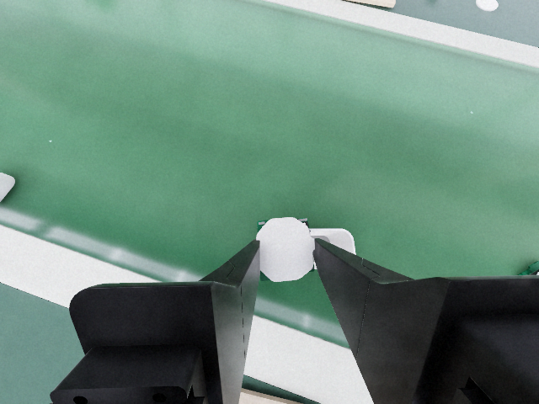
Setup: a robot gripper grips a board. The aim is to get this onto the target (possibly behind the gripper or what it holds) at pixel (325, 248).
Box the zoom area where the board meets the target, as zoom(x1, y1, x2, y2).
zoom(190, 120, 420, 350)
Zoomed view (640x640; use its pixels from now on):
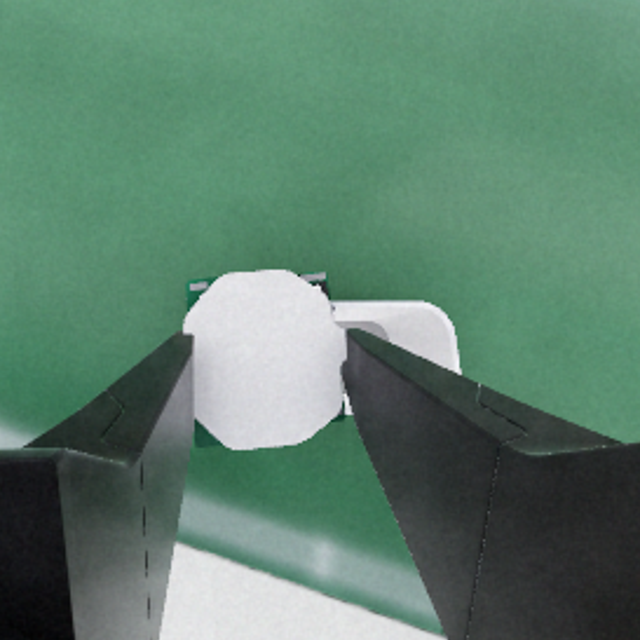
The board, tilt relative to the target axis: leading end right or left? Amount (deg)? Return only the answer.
Left, 1°
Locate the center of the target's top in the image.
[375, 356]
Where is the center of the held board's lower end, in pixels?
[263, 353]
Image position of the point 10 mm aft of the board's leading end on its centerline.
[269, 354]
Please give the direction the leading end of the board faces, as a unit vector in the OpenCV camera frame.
[-0.04, 0.25, 0.97]
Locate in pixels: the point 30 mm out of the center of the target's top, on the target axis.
[430, 356]
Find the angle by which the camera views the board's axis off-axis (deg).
7°
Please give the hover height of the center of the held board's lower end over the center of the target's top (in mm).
3.6 mm
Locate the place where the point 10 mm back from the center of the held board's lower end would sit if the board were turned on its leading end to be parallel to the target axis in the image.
[268, 353]
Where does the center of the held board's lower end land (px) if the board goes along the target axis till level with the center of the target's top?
[261, 353]
